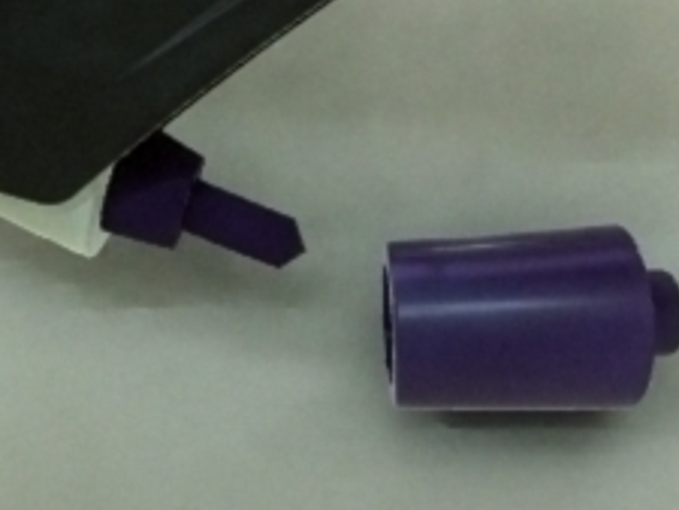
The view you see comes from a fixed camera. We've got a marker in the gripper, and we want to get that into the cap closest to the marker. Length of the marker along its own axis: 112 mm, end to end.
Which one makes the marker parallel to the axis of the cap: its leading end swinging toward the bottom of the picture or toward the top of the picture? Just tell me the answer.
Up
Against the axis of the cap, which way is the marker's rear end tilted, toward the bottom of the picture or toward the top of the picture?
Up
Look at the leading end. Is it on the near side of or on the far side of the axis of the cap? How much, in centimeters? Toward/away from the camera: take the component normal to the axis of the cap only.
Hard to tell from this view: somewhere between 0.70 cm to the near side and 0.70 cm to the far side. I'd look again from closer, or from another side.
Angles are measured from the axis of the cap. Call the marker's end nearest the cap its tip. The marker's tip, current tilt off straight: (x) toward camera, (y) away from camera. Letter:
y
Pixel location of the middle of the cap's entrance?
(387, 324)
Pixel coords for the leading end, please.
(306, 251)
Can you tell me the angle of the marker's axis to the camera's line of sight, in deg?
86
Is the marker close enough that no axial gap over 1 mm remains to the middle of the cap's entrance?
No
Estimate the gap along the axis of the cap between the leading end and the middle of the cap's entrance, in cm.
0.74
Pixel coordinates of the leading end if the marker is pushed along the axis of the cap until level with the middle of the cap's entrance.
(383, 252)
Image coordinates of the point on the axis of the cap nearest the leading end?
(308, 324)
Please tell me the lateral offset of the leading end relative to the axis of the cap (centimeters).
0.69
